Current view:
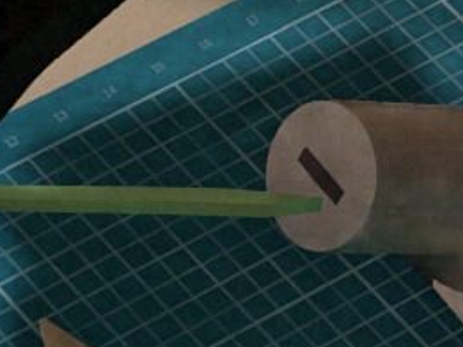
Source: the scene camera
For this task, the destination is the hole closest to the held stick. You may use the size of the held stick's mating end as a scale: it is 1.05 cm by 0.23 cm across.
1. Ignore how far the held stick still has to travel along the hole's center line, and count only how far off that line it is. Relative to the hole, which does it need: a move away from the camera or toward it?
away
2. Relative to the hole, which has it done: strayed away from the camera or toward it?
toward
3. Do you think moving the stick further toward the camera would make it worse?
Yes
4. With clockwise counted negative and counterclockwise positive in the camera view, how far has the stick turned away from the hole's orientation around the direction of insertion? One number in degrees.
+27°
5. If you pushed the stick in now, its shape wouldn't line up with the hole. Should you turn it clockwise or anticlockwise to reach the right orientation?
Turn it clockwise.
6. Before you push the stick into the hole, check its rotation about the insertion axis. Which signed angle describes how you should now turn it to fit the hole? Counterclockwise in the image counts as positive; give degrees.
-27°
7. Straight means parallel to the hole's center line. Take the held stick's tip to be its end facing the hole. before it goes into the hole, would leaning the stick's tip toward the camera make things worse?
yes
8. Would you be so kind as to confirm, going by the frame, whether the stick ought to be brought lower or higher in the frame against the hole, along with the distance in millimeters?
Higher, 4 mm
